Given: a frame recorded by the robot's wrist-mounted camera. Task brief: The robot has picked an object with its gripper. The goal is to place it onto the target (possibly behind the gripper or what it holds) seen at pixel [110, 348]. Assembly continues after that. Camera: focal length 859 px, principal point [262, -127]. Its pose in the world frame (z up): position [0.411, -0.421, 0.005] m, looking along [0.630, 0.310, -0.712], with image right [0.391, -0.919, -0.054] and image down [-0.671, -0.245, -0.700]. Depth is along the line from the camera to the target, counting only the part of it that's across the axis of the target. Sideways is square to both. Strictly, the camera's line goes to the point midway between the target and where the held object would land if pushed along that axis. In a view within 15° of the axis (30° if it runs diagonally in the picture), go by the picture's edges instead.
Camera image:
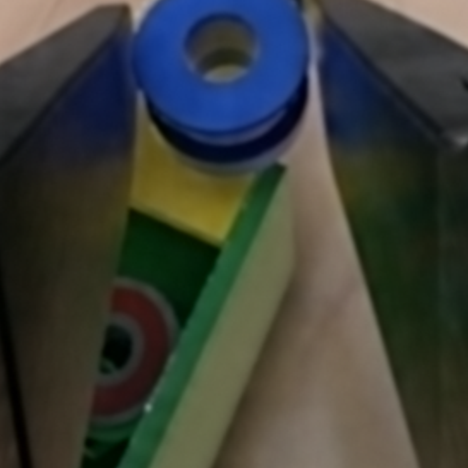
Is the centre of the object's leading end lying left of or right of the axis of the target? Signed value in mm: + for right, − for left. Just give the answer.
24.1

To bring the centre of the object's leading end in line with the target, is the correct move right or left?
Left

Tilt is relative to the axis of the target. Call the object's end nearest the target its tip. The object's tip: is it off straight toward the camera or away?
Away, by 6°.

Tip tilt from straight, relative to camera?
6° away from the camera.

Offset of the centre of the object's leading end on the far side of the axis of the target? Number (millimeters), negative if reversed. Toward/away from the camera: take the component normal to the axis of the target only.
11.1

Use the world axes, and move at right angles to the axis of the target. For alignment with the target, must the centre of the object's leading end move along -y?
No

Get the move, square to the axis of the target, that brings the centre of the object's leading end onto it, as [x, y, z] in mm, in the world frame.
[-24.9, 9.1, 0.0]

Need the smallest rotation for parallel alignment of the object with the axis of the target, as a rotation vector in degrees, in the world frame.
[-3, 6, 0]

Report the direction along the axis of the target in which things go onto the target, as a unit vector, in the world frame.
[0.00, 0.00, -1.00]

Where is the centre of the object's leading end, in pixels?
[229, 97]

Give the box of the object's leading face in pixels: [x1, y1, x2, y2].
[149, 25, 309, 177]

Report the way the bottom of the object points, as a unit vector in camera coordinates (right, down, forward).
[0.04, 0.62, 0.79]

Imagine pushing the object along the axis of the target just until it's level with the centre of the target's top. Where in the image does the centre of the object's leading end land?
[246, 204]
